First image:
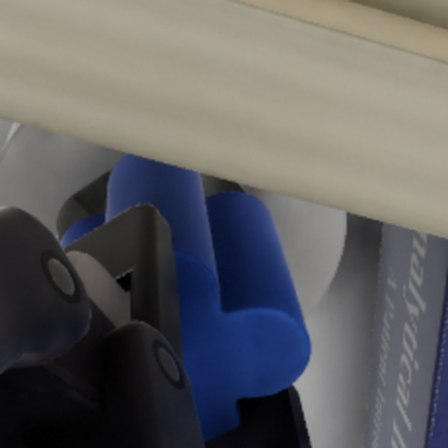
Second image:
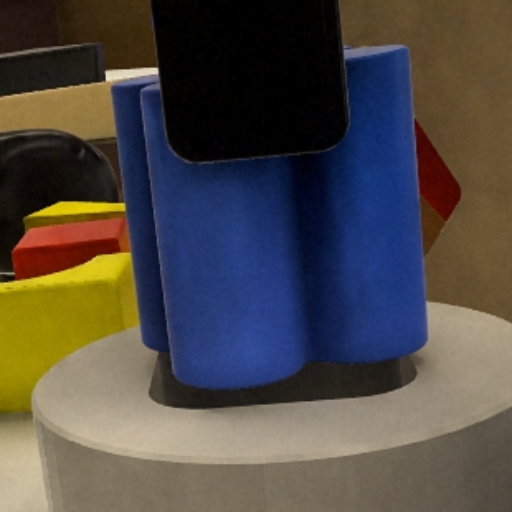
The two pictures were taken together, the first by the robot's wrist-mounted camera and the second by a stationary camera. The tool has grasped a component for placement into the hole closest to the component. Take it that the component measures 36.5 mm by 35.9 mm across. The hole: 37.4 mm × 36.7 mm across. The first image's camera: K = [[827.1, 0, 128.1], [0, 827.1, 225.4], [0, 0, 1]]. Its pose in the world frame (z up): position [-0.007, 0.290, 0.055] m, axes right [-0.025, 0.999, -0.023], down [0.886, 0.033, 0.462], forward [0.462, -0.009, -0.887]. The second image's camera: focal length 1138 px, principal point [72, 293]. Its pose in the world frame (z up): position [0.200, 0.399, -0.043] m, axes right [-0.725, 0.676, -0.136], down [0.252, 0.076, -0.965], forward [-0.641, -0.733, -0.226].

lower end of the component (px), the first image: [165, 241]
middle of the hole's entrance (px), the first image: [165, 235]
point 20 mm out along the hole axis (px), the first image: [166, 286]
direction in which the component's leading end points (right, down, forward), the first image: [0.01, -0.48, 0.88]
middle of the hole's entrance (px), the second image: [277, 361]
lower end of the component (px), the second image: [277, 339]
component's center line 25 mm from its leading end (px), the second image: [260, 173]
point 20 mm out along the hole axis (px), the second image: [264, 229]
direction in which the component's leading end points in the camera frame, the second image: [0.14, 0.96, 0.24]
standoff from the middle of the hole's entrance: 3.3 mm
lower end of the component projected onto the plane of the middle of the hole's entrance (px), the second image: [279, 361]
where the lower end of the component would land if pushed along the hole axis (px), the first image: [165, 233]

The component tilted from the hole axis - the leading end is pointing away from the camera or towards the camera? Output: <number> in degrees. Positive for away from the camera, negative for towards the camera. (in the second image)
1

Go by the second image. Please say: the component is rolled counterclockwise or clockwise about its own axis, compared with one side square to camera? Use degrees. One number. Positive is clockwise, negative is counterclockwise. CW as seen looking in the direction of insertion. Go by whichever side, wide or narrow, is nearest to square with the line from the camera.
-19

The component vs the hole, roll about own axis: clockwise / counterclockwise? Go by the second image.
counterclockwise

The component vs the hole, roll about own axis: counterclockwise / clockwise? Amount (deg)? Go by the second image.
counterclockwise, 19°

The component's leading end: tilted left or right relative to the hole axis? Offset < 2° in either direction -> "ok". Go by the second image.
ok
